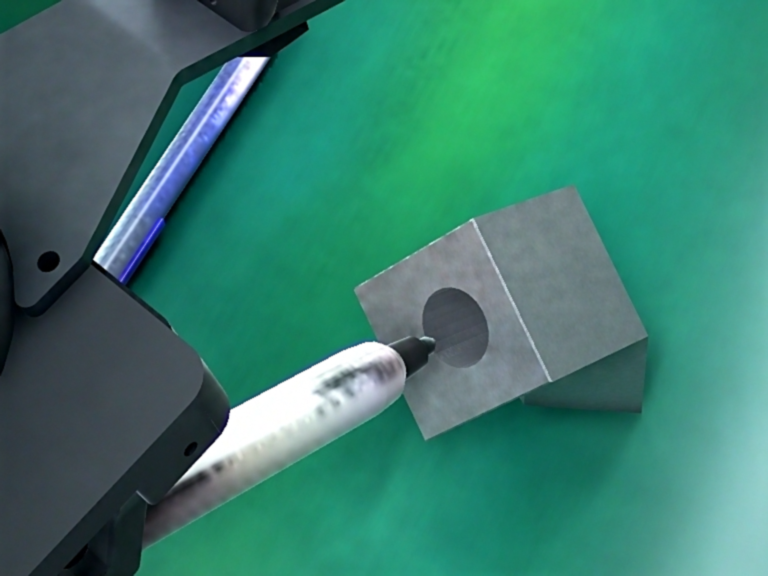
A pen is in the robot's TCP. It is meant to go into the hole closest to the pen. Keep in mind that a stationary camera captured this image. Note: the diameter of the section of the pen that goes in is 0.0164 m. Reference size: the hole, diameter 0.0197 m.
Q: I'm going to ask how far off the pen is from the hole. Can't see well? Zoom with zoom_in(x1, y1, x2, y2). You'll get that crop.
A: zoom_in(220, 190, 520, 490)
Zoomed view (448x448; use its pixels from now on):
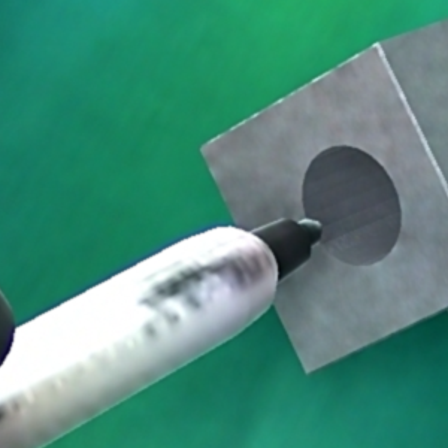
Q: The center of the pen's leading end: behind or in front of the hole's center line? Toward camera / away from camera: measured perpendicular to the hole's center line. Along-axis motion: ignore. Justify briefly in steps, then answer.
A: Leading end at [318, 227], hole at [351, 206]
Gap along the axis ≈ 6.6 mm
Pushed straight in, it lands at [343, 217]
Its miss has a component of 10.9 px away from the viewer
Scale that way ≈ 4.77 px/mm
Offset = 10.9 / 4.77 = 2.3 mm
Final answer: behind
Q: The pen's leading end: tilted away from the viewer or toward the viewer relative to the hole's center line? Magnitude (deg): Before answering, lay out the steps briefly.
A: If it were straight, the pen would be seen about 42° from end-on
It's seen about 47° from end-on
Its rear end leans 47 - 42 = 5° away from the viewer, so its leading end points toward the viewer
Final answer: toward, 5°
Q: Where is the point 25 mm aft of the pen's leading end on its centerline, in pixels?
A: [212, 286]
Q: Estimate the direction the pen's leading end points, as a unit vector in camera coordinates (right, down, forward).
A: [0.66, -0.33, 0.68]
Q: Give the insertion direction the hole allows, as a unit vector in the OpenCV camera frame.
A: [0.63, -0.23, 0.74]
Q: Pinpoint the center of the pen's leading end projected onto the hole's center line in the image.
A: [325, 216]
